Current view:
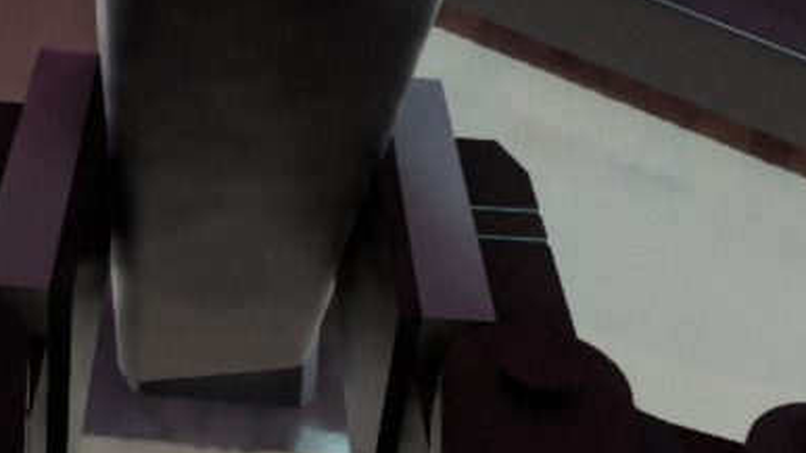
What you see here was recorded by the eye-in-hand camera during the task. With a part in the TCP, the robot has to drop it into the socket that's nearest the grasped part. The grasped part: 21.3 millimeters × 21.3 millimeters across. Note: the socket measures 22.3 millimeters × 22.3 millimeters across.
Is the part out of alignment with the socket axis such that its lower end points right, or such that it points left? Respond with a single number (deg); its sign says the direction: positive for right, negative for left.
-2
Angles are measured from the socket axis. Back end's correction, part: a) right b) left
b
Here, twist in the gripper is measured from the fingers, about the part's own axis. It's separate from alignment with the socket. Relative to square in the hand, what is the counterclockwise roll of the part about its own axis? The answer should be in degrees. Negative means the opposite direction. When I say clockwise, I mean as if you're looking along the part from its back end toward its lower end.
9
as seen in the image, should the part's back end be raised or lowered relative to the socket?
it should be lowered.
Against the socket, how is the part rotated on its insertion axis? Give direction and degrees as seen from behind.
Anticlockwise 11°
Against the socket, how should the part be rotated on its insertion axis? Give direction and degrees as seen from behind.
Clockwise 11°
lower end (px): [207, 283]
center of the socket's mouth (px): [227, 308]
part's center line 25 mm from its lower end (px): [217, 205]
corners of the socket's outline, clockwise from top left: [143, 210], [326, 226], [313, 409], [123, 392]
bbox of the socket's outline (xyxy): [123, 210, 326, 409]
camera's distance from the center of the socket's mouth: 18.8 cm
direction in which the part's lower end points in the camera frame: [-0.07, 0.38, 0.92]
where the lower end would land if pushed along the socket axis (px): [206, 304]
